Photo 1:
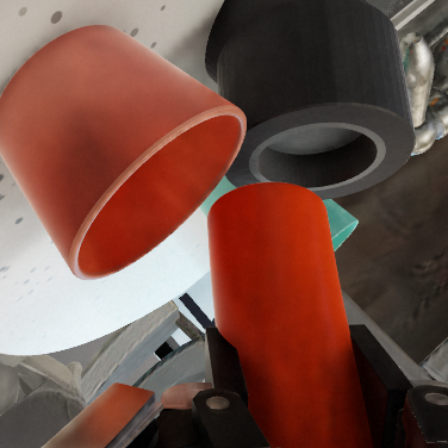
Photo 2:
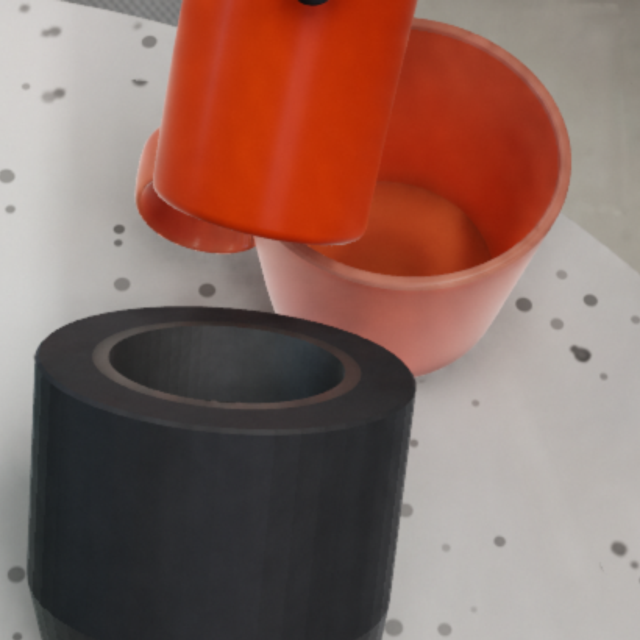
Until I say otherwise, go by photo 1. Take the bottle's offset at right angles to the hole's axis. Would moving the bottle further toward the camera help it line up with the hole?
No

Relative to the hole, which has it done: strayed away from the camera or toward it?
toward

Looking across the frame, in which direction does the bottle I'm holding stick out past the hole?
To the left.

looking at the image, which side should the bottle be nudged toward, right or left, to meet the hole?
right

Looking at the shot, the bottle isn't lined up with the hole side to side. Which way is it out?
Left

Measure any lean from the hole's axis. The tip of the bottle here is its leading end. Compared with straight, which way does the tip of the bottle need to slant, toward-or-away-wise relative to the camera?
Toward the camera

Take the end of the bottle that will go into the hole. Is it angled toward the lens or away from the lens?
Away from the lens

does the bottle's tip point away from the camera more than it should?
yes
